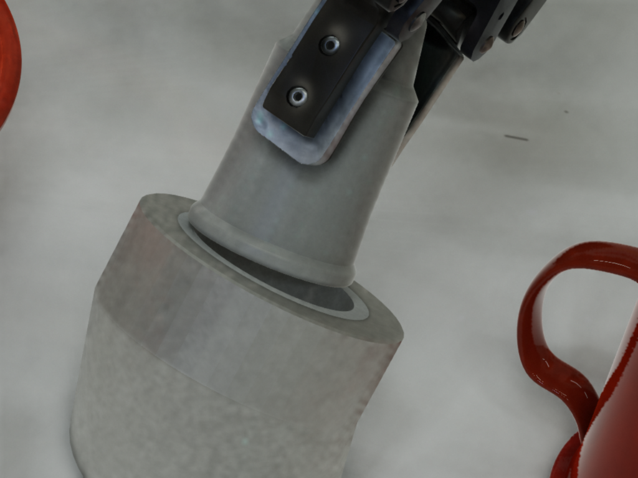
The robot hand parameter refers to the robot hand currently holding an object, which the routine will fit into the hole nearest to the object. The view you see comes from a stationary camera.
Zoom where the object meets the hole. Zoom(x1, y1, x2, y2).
zoom(120, 70, 440, 390)
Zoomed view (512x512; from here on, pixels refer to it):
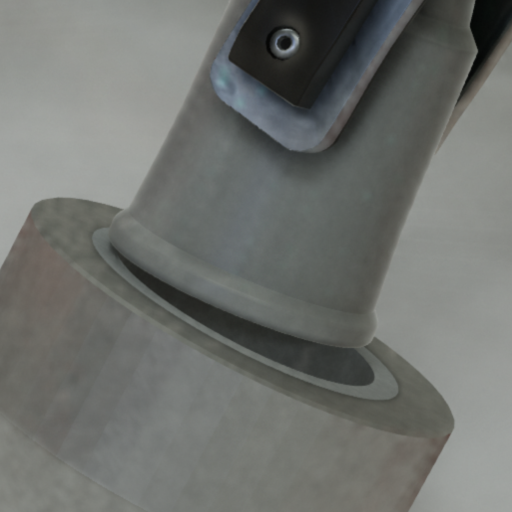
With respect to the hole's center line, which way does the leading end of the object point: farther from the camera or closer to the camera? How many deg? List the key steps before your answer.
If it were straight, the object would be seen about 78° from end-on
It's seen about 80° from end-on
Its back end leans 80 - 78 = 2° farther from the camera, so its leading end points closer to the camera
=> closer, 2°
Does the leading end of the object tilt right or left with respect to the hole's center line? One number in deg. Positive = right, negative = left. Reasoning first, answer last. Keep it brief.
Leading end at (237, 292)
20 mm back along its center line: (286, 177)
If it were straight, that would be at (295, 182)
The difference has a component of 10.3 px left
At about 6.34 px/mm, that's 10.3 / 6.34 = 1.6 mm
Its back end leans asin(1.6 / 20) = 5° that way, so its leading end points right
=> +5
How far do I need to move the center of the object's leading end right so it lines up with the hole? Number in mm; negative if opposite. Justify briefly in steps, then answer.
Leading end at (237, 292), hole at (246, 312)
Gap along the axis ≈ 2.2 mm
Pushed straight in, it lands at (231, 304)
Its miss has a component of 17.3 px left
Scale that way ≈ 6.3 px/mm
Offset = 17.3 / 6.3 = 2.7 mm
=> +2.7
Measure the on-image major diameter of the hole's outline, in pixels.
289 px
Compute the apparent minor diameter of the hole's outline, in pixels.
61 px
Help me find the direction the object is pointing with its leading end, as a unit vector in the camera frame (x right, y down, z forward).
[-0.39, 0.91, 0.16]
